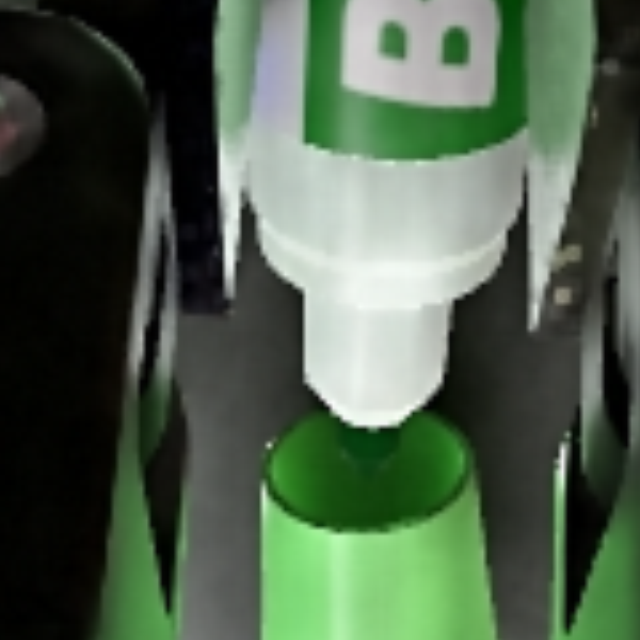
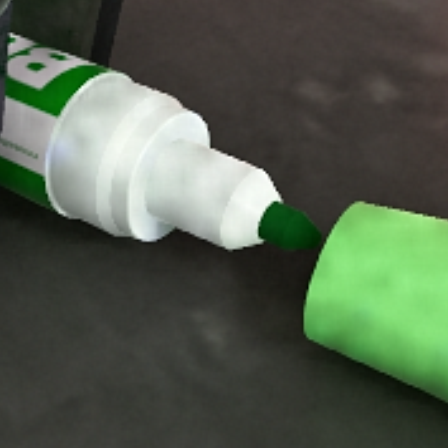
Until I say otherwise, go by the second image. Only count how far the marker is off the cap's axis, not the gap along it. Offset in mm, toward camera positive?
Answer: 2 mm
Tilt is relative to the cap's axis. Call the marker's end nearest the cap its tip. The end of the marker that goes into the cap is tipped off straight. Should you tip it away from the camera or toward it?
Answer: away
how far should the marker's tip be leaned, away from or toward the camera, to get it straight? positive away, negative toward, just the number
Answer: +3°
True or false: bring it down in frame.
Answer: True
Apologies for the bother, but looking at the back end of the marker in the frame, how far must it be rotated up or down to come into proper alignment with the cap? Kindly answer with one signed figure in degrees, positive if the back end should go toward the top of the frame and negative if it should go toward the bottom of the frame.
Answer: -5°
